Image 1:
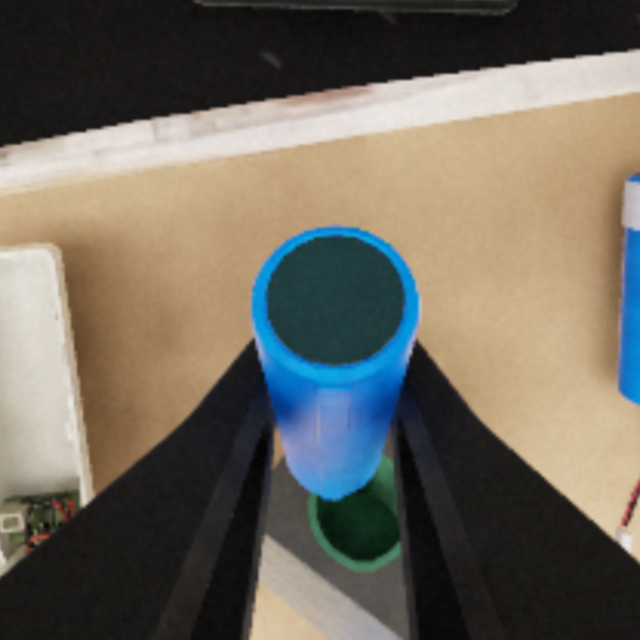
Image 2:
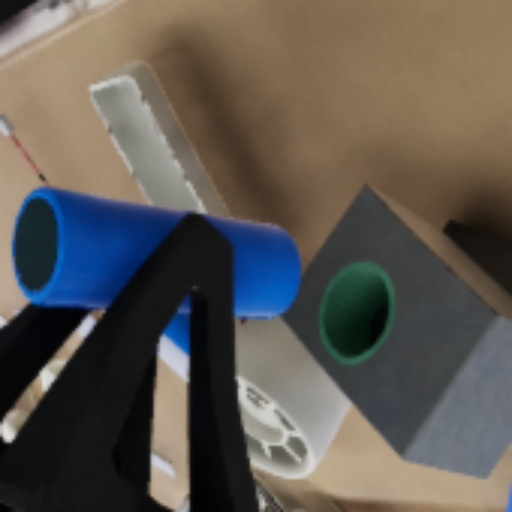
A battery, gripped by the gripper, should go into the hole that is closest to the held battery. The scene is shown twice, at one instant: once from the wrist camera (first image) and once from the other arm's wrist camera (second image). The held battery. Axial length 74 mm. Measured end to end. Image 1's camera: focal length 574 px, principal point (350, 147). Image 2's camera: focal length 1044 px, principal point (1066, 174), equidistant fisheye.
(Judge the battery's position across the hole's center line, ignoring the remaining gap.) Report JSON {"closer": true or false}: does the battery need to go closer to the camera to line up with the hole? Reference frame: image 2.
{"closer": true}
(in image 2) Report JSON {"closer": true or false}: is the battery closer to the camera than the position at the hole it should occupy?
{"closer": false}
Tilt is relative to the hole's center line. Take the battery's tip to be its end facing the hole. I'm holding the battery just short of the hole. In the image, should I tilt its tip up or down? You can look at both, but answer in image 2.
Down
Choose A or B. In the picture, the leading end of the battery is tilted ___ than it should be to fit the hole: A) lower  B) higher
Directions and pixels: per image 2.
B
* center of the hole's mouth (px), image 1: (362, 506)
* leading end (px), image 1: (333, 443)
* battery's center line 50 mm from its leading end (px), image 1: (334, 364)
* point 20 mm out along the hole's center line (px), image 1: (366, 468)
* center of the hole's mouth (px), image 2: (355, 312)
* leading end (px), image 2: (273, 272)
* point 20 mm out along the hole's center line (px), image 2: (308, 291)
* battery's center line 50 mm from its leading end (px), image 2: (122, 255)
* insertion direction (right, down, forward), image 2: [0.02, 0.36, 0.93]
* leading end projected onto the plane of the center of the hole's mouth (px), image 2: (336, 302)
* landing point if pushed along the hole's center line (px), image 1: (332, 495)
